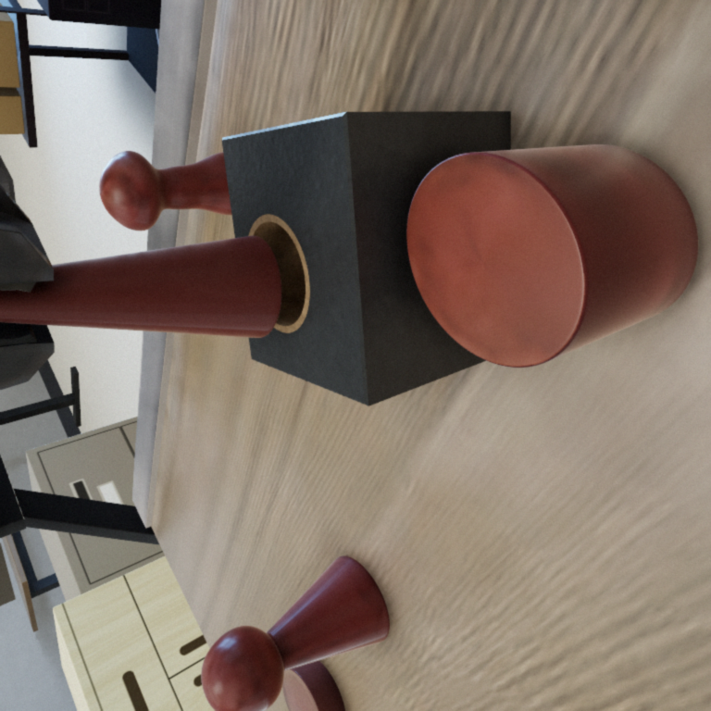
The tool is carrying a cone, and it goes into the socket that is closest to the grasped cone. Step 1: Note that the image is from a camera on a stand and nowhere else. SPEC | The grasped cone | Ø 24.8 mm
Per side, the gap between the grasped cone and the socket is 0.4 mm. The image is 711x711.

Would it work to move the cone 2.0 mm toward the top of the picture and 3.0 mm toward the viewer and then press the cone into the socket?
No. Swing the cone's rear end 8° toward the bottom of the picture, pivoting on its leading end. Then make that move, and push it straight in.
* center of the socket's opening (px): (275, 275)
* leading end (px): (256, 287)
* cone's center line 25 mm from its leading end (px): (154, 291)
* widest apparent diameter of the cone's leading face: 102 px
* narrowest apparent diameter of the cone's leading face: 49 px
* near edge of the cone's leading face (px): (282, 282)
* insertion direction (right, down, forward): [0.78, -0.25, 0.58]
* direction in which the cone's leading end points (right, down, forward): [0.79, -0.11, 0.61]
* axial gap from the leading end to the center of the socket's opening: 4.4 mm
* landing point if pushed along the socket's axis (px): (271, 284)
